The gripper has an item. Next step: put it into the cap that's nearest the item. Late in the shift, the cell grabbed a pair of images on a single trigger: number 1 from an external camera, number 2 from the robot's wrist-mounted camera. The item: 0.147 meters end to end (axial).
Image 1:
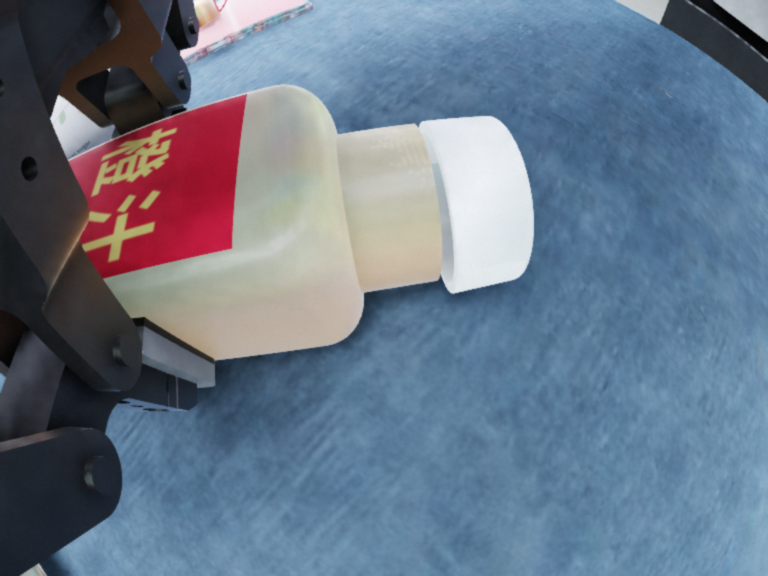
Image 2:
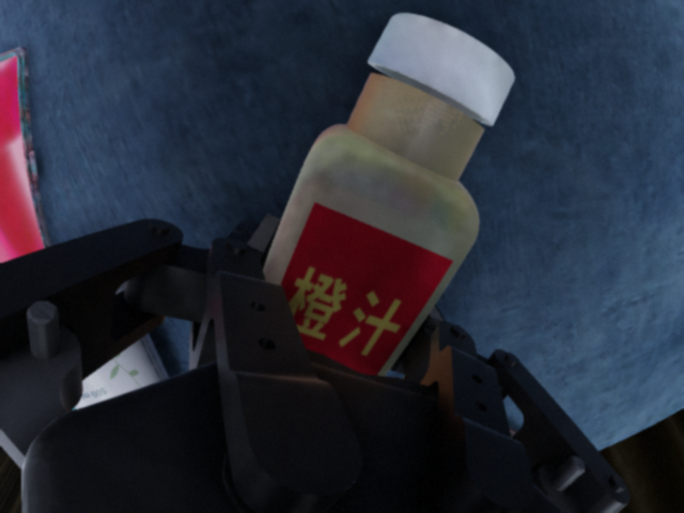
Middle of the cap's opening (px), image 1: (435, 207)
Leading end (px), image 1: (423, 202)
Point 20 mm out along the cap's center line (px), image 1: (348, 223)
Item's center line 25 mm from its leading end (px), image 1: (311, 220)
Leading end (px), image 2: (427, 101)
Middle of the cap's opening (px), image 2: (430, 92)
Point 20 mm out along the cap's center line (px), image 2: (400, 153)
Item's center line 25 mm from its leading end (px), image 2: (389, 178)
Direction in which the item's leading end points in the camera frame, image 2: [0.40, -0.82, -0.41]
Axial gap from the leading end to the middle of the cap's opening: 2.7 mm
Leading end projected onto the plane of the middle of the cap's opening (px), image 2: (431, 92)
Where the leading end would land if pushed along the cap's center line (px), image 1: (435, 200)
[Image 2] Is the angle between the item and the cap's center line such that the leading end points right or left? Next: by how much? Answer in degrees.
0.7° left
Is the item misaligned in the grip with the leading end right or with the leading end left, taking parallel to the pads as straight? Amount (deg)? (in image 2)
0.6° left
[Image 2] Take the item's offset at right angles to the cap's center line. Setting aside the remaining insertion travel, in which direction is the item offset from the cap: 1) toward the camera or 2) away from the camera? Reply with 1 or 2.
1
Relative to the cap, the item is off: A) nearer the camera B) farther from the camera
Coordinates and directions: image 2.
A
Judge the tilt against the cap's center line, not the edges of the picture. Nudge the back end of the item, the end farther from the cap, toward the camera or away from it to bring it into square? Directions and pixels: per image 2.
Away from it
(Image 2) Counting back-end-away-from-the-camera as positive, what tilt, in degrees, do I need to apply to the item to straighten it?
2.8 degrees
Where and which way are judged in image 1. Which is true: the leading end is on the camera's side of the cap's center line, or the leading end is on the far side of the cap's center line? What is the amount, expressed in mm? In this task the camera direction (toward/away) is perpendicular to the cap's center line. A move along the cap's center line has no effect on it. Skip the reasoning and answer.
2.0 mm to the camera's side
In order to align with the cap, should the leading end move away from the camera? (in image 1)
Yes
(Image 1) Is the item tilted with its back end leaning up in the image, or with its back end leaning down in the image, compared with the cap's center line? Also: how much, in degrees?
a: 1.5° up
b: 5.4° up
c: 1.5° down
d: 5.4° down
a
